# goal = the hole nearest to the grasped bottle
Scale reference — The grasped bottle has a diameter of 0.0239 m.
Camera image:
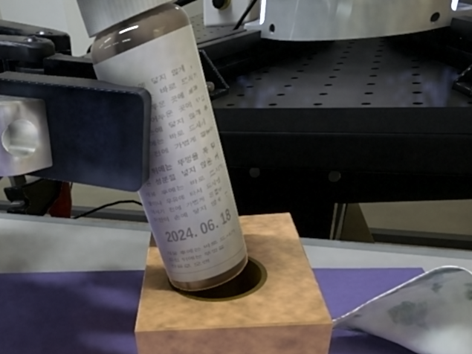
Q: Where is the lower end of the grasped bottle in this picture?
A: [209, 272]

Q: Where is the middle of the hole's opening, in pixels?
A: [216, 274]

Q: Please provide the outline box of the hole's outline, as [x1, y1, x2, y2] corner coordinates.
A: [172, 254, 261, 298]

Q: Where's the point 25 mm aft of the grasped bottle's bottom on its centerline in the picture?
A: [184, 190]

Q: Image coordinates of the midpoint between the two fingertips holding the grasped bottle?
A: [163, 125]

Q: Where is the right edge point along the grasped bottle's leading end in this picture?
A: [248, 261]

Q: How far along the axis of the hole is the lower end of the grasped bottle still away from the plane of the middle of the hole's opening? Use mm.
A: 2.5 mm

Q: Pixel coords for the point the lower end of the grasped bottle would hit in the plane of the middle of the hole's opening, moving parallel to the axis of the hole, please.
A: [209, 279]

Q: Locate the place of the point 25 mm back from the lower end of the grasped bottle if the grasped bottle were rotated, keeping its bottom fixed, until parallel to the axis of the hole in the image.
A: [207, 187]

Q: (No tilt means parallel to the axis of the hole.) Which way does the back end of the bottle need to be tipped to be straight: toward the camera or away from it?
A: The back end needs to be tipped toward the camera.

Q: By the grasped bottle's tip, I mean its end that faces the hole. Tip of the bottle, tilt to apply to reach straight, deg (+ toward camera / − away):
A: -4°

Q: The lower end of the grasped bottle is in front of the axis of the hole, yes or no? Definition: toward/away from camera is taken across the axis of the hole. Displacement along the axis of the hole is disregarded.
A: Yes

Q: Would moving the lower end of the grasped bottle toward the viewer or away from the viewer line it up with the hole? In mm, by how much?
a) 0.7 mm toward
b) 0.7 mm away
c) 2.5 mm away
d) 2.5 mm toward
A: c

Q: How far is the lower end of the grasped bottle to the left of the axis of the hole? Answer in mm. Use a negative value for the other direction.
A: 2.2

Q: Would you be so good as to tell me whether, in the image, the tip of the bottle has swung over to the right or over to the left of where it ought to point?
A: It has swung 14° over to the right.

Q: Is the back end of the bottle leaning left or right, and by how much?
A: Left, 14°
